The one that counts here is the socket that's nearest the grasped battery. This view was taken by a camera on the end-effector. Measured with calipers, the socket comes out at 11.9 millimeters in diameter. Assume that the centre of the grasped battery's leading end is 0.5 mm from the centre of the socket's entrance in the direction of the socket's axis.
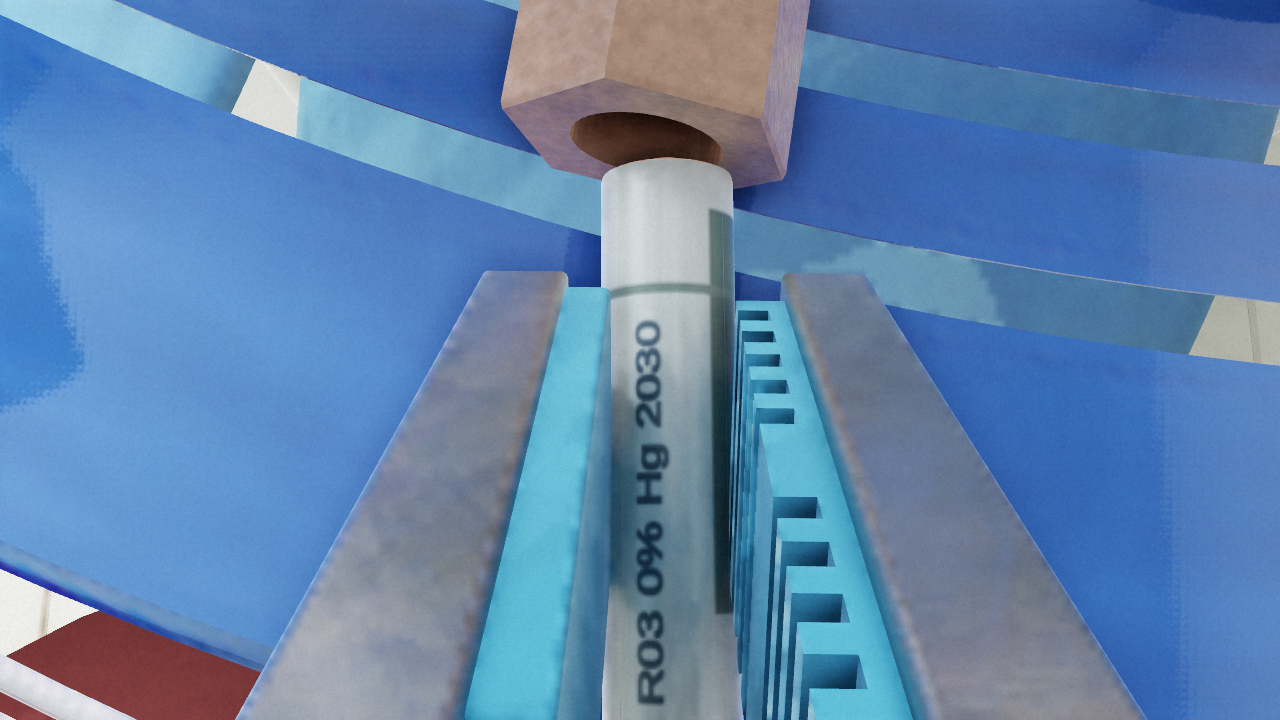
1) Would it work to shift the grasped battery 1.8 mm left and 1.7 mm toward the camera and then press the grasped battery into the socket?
No. Tilt the grasped battery's back end 9 degrees left and 3 degrees toward the camera, pivoting on its leading end. Then make that move, and push it straight in.
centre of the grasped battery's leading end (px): [666, 163]
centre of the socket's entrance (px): [646, 145]
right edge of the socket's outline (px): [722, 158]
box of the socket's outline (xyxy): [570, 111, 722, 175]
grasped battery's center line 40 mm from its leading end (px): [672, 689]
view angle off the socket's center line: 68 degrees
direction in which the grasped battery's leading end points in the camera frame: [-0.01, -0.99, 0.15]
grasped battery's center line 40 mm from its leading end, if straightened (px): [582, 685]
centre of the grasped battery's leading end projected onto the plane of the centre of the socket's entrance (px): [667, 157]
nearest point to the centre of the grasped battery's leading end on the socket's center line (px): [645, 151]
